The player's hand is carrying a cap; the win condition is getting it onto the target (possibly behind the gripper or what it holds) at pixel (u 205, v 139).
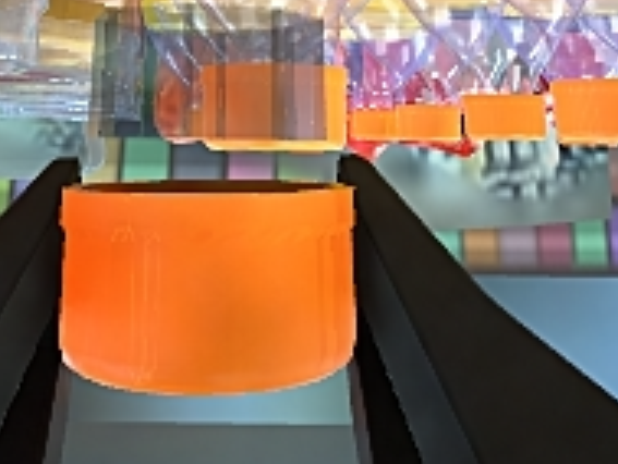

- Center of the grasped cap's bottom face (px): (208, 186)
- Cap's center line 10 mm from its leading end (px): (208, 291)
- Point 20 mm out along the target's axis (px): (200, 355)
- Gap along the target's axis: 4.7 mm
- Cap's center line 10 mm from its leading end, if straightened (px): (206, 291)
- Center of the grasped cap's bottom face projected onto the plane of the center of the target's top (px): (209, 139)
